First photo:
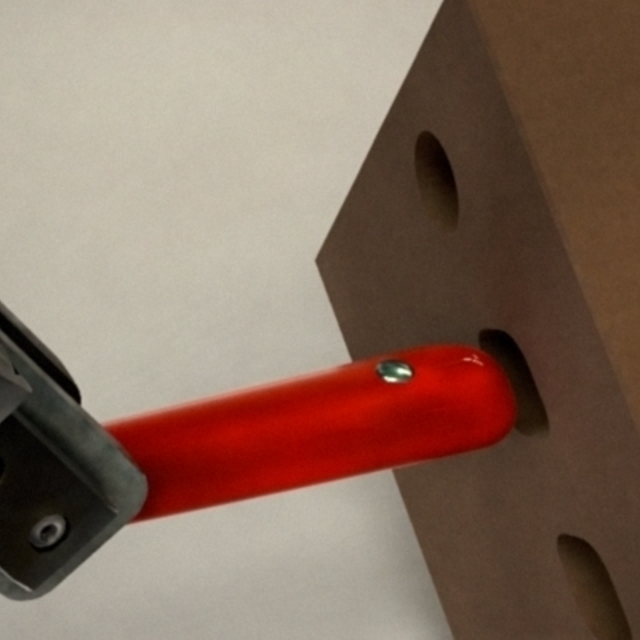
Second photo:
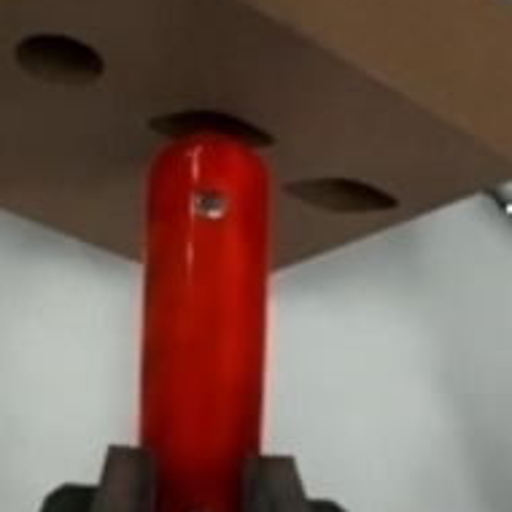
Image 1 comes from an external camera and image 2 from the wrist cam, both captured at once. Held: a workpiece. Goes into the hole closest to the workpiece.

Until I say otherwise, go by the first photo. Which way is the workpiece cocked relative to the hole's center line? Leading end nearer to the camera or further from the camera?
Further

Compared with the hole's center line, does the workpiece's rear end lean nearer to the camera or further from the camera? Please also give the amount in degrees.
8° nearer

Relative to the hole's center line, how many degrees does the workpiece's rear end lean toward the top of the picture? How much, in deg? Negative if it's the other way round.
1
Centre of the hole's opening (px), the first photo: (513, 383)
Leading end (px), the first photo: (504, 384)
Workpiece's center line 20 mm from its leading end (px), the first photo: (367, 418)
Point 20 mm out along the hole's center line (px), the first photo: (369, 421)
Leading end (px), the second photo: (210, 138)
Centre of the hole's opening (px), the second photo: (210, 132)
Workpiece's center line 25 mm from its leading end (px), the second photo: (206, 271)
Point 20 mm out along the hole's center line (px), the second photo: (194, 240)
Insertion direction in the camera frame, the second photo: [0.15, -0.93, 0.35]
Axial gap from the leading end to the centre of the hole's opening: 0.0014 m
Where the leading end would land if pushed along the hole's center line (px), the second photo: (211, 131)
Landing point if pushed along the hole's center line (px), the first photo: (514, 382)
